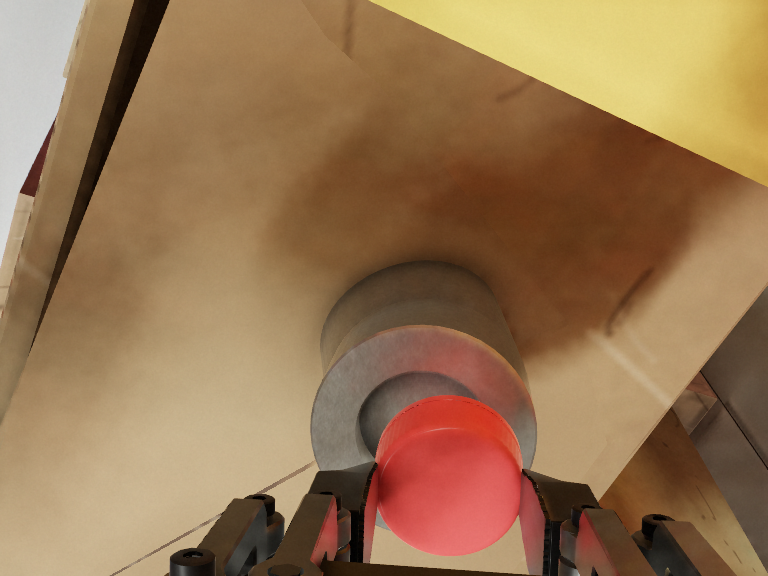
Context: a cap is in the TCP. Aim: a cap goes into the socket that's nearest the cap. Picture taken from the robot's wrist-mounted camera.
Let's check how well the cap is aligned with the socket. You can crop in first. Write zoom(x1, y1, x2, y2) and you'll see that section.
zoom(320, 260, 620, 560)
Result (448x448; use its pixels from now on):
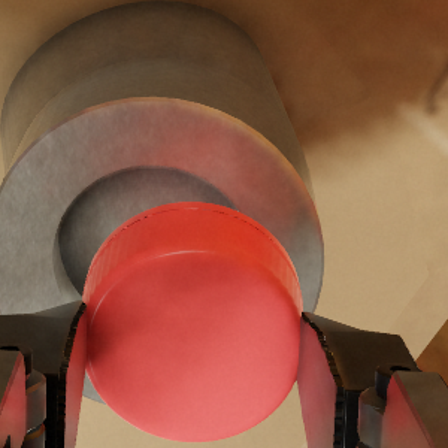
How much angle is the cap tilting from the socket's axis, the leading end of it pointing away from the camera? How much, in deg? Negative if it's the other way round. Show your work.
Leading end at (191, 300)
10 mm back along its center line: (191, 327)
If it were straight, that would be at (190, 324)
The difference has a component of 2.3 px away from the camera
At about 5.18 px/mm, that's 2.3 / 5.18 = 0.4 mm
Its back end leans asin(0.4 / 10) = 2° that way, so its leading end points towards the camera
Final answer: -2
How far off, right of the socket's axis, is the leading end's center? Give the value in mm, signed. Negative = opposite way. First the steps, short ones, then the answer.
Leading end at (191, 300), socket at (152, 260)
Gap along the axis ≈ 29.6 mm
Pushed straight in, it lands at (194, 238)
Its miss has a component of 39.8 px right
Scale that way ≈ 4.84 px/mm
Offset = 39.8 / 4.84 = 8.2 mm
Final answer: 8.2
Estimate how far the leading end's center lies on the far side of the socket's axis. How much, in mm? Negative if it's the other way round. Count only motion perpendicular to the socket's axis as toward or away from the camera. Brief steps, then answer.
Leading end at (191, 300), socket at (152, 260)
Gap along the axis ≈ 29.6 mm
Pushed straight in, it lands at (194, 238)
Its miss has a component of 25.7 px towards the camera
Scale that way ≈ 4.5 px/mm
Offset = 25.7 / 4.5 = 5.7 mm
Final answer: -5.7
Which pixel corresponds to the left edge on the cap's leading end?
(84, 291)
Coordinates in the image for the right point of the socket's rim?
(254, 270)
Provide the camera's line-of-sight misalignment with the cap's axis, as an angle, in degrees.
28
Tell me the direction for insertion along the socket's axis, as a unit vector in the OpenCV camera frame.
[0.09, -0.24, 0.97]
